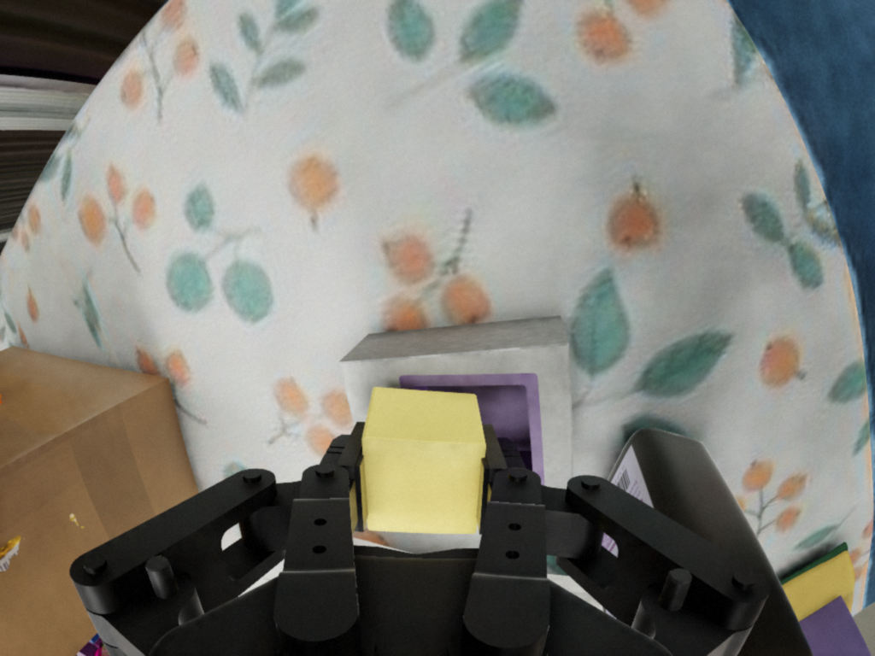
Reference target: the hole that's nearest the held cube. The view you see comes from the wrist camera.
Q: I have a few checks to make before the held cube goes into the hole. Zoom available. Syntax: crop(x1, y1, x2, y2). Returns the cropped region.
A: crop(170, 170, 580, 580)
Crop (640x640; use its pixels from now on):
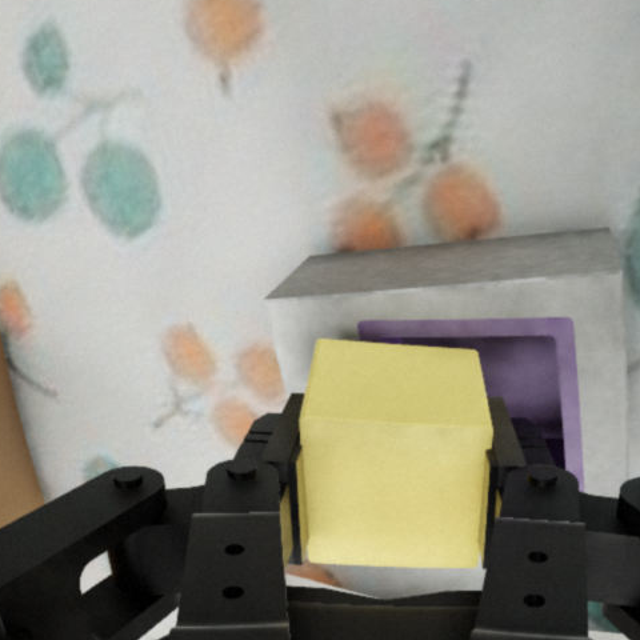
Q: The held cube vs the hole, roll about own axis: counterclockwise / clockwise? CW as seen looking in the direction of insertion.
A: clockwise
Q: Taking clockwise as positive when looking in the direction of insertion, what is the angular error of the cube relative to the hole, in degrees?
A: 10°
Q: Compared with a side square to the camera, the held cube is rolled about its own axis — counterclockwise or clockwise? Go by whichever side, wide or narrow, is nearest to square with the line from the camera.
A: counterclockwise
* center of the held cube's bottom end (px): (397, 413)
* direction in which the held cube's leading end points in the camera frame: [-0.01, -0.29, 0.96]
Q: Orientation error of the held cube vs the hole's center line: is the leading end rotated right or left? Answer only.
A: left
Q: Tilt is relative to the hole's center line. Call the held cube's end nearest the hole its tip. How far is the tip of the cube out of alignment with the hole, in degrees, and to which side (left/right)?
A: 10 degrees, left
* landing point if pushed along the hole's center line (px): (400, 404)
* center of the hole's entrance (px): (475, 414)
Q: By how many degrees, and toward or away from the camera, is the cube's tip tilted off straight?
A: 3 degrees, away from the camera.
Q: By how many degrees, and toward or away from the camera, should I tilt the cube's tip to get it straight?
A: 3 degrees, toward the camera.
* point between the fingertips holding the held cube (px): (395, 446)
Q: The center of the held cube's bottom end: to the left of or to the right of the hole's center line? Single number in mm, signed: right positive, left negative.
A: -17.6
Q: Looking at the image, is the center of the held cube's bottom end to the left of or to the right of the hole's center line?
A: left
